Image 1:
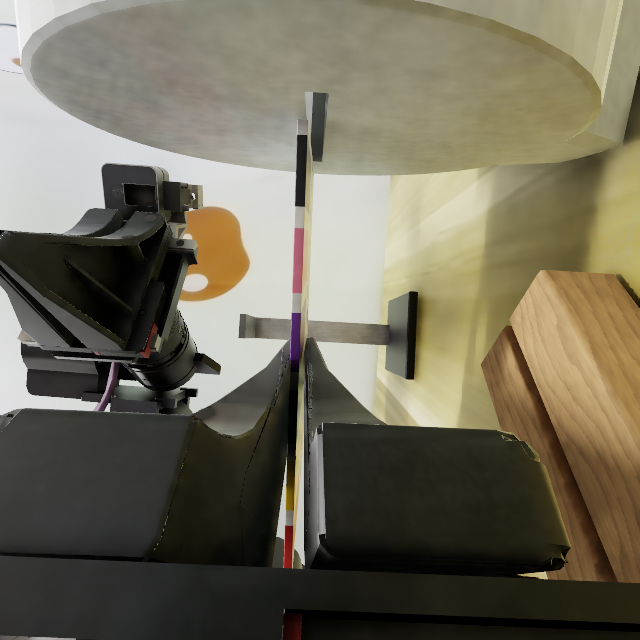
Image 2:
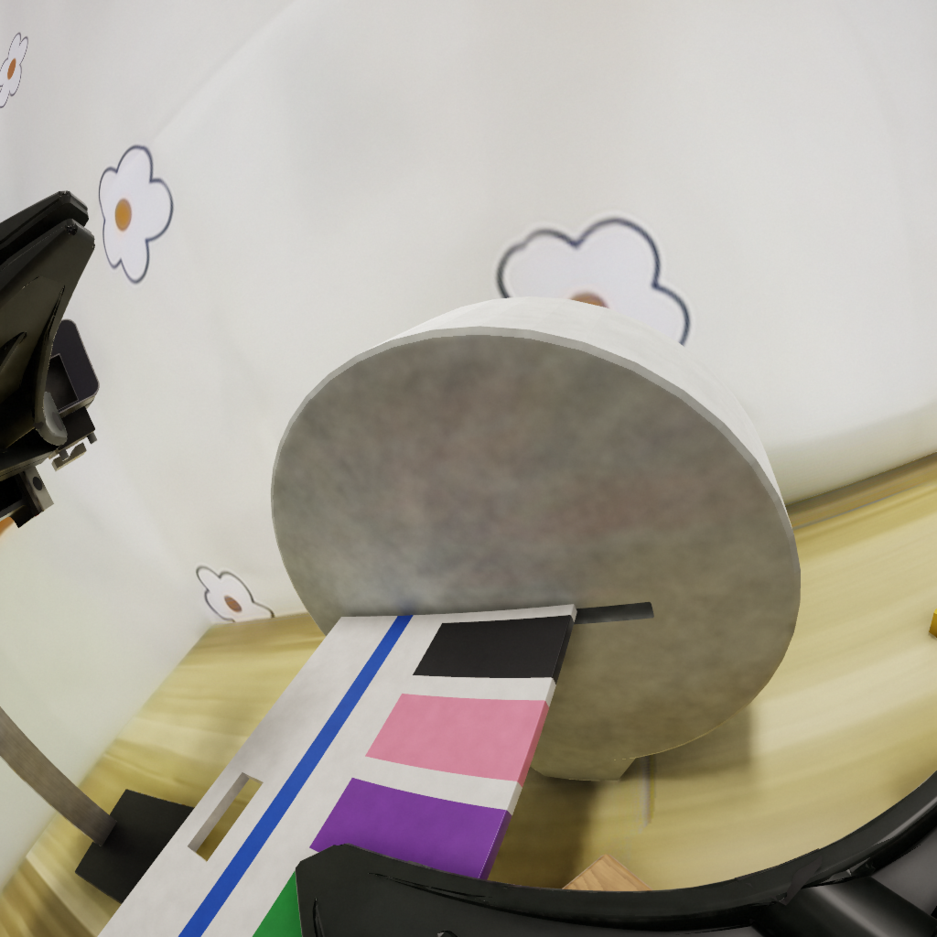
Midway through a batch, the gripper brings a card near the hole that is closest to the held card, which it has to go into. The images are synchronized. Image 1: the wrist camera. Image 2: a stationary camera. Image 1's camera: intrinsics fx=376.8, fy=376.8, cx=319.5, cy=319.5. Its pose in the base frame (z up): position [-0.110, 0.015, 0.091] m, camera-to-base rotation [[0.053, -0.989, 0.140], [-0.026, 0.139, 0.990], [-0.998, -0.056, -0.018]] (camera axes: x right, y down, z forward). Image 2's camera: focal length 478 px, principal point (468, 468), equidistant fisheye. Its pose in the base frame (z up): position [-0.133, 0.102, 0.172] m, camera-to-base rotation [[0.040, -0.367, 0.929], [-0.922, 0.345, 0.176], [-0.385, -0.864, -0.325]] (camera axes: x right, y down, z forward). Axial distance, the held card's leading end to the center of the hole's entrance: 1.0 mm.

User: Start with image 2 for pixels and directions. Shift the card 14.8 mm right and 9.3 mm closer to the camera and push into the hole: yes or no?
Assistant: Yes. It's already straight, so go ahead.
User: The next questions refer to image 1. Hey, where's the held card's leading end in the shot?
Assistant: (308, 151)
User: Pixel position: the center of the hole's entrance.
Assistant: (316, 138)
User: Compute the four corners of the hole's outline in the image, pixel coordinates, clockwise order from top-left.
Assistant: (304, 91), (328, 93), (322, 161), (309, 161)
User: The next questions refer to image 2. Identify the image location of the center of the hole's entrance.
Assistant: (499, 620)
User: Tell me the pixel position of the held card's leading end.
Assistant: (441, 617)
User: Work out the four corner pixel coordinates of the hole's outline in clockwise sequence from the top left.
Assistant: (380, 616), (650, 601), (654, 617), (388, 628)
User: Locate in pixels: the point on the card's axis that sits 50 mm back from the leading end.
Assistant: (354, 764)
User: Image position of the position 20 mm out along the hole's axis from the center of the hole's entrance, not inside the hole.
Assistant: (473, 677)
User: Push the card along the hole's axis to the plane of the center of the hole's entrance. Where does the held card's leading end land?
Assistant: (442, 614)
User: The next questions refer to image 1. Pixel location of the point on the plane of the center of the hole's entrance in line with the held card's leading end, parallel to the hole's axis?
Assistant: (308, 148)
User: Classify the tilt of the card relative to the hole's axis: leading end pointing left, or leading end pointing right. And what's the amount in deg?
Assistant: Left, 1°
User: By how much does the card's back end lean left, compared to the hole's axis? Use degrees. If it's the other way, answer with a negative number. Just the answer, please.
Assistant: -1
